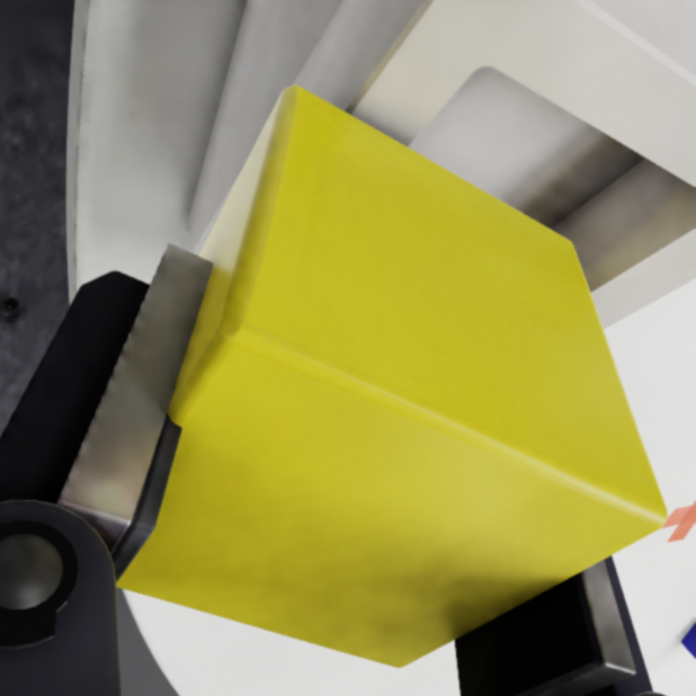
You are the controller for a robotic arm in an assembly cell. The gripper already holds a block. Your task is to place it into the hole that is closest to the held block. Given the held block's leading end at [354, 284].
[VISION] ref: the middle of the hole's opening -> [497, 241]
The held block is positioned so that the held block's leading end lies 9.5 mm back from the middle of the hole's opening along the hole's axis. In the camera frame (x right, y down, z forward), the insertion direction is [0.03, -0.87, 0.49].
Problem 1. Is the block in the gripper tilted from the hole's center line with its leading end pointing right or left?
Left
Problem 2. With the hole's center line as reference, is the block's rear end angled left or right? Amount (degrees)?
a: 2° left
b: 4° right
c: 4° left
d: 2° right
d
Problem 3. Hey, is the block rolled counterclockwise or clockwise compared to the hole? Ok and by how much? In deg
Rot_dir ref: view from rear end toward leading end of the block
Counterclockwise, 1°
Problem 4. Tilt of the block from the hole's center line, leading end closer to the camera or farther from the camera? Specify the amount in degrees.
Farther, 15°
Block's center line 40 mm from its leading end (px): [347, 489]
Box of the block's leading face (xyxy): [163, 75, 576, 418]
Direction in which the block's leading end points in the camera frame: [0.04, -0.71, 0.71]
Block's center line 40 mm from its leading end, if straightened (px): [350, 524]
